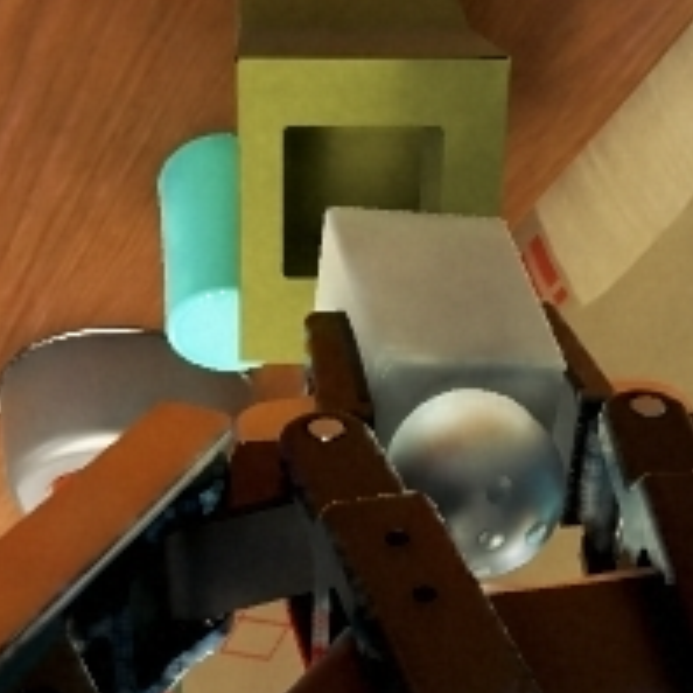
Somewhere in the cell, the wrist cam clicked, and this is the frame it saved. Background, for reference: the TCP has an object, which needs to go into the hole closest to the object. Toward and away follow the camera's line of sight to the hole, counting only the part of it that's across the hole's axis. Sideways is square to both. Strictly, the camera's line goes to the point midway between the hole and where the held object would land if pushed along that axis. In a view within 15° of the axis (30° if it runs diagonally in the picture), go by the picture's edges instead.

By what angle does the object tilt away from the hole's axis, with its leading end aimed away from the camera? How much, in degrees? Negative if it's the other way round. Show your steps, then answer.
Leading end at (404, 295)
50 mm back along its center line: (451, 425)
If it were straight, that would be at (447, 423)
The difference has a component of 3.2 px farther from the camera
At about 5.53 px/mm, that's 3.2 / 5.53 = 0.6 mm
Its tail end leans asin(0.6 / 50) = 1° that way, so its leading end points closer to the camera
Final answer: -1

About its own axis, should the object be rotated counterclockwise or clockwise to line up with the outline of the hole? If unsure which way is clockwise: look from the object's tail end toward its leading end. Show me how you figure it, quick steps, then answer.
Across its leading end, its midline runs from (315, 290) to (491, 300)
Matched to the hole, that would run from (315, 297) to (492, 293)
So it's rolled about 5° clockwise
Final answer: Counterclockwise

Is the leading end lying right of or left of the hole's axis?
Right

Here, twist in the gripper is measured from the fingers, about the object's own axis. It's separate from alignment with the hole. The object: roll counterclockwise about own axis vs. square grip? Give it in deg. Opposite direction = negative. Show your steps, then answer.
Across its leading end, its midline runs from (315, 290) to (491, 300)
Square in the fingers, that would run from (315, 298) to (492, 292)
So it's rolled about 6° clockwise
Final answer: -6

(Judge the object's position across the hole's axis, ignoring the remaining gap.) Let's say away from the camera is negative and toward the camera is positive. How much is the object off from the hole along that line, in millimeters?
-8.9 mm

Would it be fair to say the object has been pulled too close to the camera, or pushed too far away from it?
pushed

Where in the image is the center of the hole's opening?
(362, 203)

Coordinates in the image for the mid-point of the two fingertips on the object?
(428, 358)

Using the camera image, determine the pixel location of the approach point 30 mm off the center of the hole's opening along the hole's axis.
(376, 249)

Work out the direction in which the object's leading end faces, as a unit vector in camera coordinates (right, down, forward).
[0.03, -0.29, 0.96]

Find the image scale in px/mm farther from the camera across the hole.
4.2

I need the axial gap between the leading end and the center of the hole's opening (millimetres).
35.7

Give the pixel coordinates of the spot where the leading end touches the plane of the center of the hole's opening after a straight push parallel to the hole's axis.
(384, 235)
